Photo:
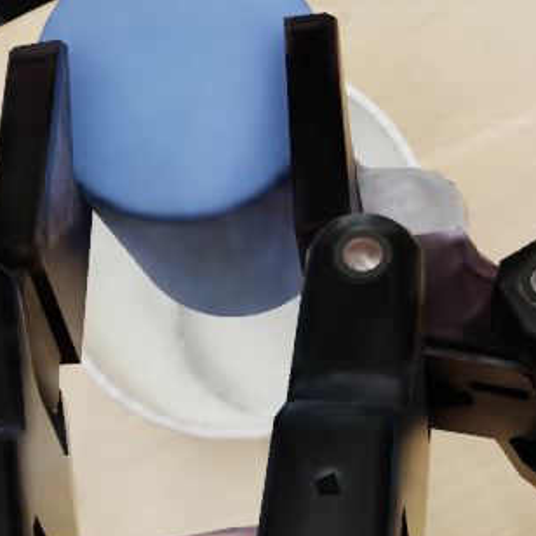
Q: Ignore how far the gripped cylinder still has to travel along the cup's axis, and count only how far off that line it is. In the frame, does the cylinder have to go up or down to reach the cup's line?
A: It has to go up in the frame.
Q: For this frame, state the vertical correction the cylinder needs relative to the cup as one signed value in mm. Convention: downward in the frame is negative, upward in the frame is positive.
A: +1.6 mm
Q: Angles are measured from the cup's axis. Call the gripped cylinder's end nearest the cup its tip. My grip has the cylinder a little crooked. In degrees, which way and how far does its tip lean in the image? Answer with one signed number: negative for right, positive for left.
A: 3°
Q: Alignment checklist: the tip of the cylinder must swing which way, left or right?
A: right
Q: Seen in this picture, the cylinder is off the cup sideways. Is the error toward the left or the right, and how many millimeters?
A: Toward the right, 5.3 mm
